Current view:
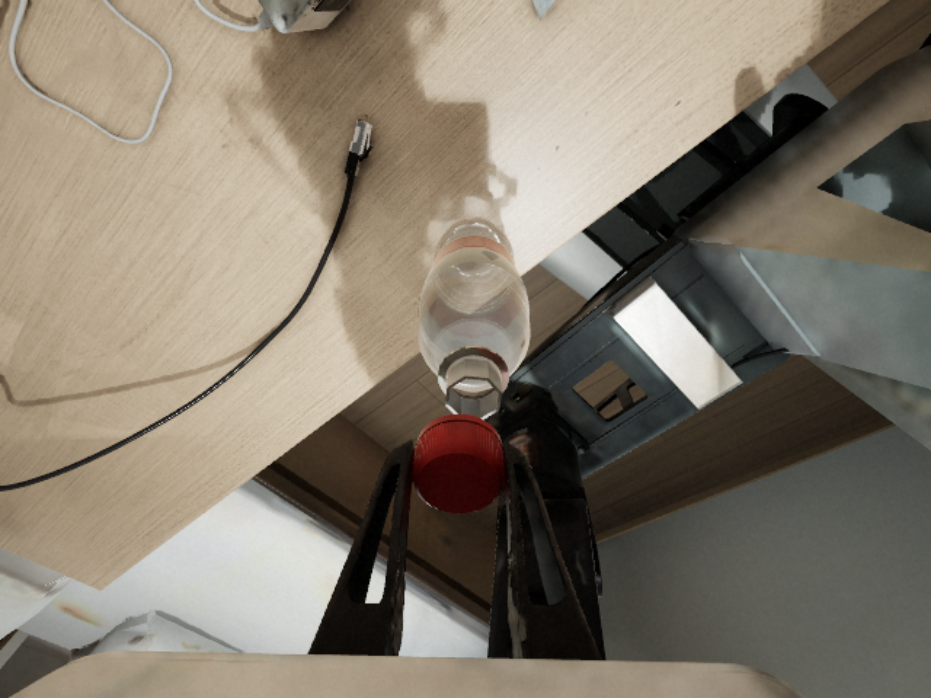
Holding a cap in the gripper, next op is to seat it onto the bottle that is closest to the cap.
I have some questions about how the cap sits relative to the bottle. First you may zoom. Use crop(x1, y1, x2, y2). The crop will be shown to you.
crop(370, 330, 580, 540)
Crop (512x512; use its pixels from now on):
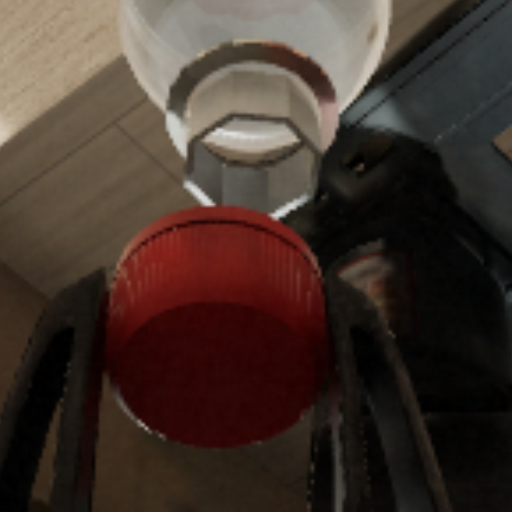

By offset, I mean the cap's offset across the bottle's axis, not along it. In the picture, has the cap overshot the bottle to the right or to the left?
It has overshot to the left.

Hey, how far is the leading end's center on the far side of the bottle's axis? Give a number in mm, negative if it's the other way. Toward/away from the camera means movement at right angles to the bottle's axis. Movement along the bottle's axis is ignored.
-3.9

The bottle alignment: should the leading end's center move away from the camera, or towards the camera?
Away

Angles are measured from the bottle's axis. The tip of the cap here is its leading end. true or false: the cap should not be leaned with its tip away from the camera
true

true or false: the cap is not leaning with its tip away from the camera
false

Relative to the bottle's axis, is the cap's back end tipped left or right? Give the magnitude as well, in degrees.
1° right

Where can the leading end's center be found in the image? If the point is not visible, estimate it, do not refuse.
(218, 290)

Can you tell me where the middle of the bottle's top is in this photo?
(251, 168)

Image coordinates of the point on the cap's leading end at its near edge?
(219, 204)

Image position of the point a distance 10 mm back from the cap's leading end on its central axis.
(216, 339)

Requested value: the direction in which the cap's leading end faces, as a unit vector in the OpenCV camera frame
[0.01, -0.45, 0.89]

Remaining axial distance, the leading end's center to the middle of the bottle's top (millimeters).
33.6 mm

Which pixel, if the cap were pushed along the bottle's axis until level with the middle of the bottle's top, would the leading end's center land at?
(224, 150)

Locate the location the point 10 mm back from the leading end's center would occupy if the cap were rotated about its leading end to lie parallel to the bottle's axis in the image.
(215, 343)
